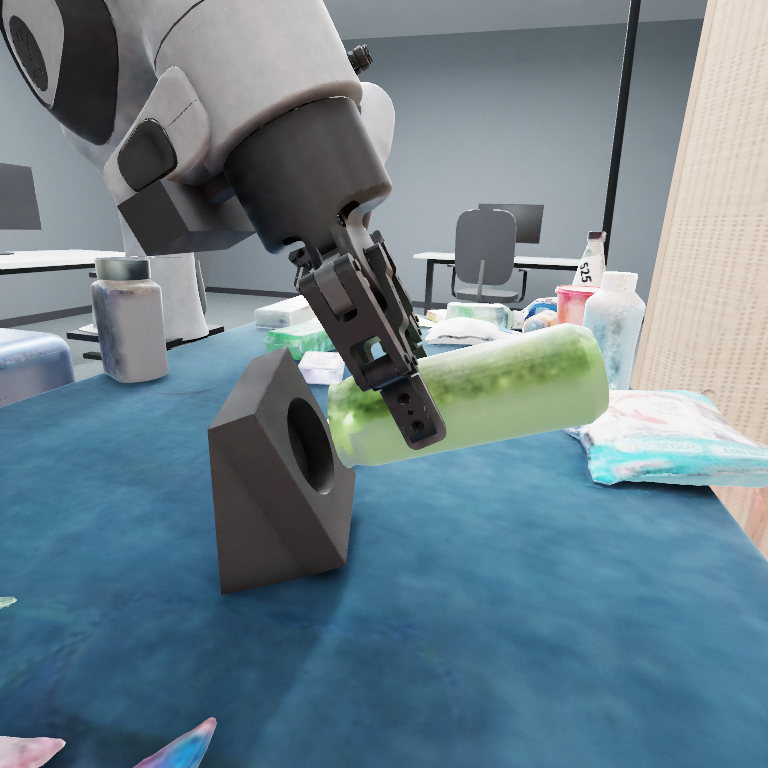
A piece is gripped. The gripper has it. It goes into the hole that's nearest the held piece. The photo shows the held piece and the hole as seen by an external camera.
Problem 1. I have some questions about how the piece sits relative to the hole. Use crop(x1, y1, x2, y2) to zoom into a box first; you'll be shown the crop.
crop(260, 150, 680, 570)
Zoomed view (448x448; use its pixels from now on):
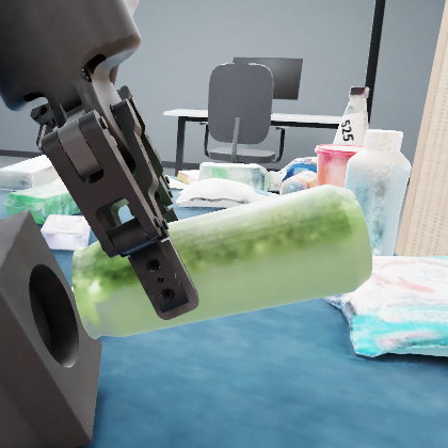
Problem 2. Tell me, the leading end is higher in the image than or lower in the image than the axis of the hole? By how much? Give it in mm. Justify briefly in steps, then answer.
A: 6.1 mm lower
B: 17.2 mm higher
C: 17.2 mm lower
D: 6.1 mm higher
Leading end at (86, 293), hole at (55, 314)
Gap along the axis ≈ 21.7 mm
Pushed straight in, it lands at (52, 304)
Its miss has a component of 10.7 px toward the top of the picture
Scale that way ≈ 1.75 px/mm
Offset = 10.7 / 1.75 = 6.1 mm
So: D
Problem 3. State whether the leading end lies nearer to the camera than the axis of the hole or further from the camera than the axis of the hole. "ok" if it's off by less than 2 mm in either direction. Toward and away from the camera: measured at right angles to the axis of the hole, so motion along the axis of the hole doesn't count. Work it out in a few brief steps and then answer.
Leading end at (86, 293), hole at (55, 314)
Gap along the axis ≈ 21.7 mm
Pushed straight in, it lands at (52, 304)
Its miss has a component of 0.5 px nearer to the camera
Scale that way ≈ 0.65 px/mm
Offset = 0.5 / 0.65 = 0.8 mm
So: ok
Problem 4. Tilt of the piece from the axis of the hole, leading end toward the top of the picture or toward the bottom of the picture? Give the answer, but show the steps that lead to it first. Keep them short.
Leading end at (86, 293)
50 mm back along its center line: (172, 274)
If it were straight, that would be at (169, 265)
The difference has a component of 10.1 px toward the bottom of the picture
At about 1.83 px/mm, that's 10.1 / 1.83 = 5.5 mm
Its rear end leans asin(5.5 / 50) = 6° that way, so its leading end points toward the top of the picture
So: up
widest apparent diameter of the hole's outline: 108 px
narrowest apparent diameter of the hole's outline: 40 px
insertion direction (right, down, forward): [-0.93, 0.32, 0.19]
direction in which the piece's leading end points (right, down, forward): [-0.96, 0.22, 0.17]
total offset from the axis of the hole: 6.2 mm
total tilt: 7 degrees
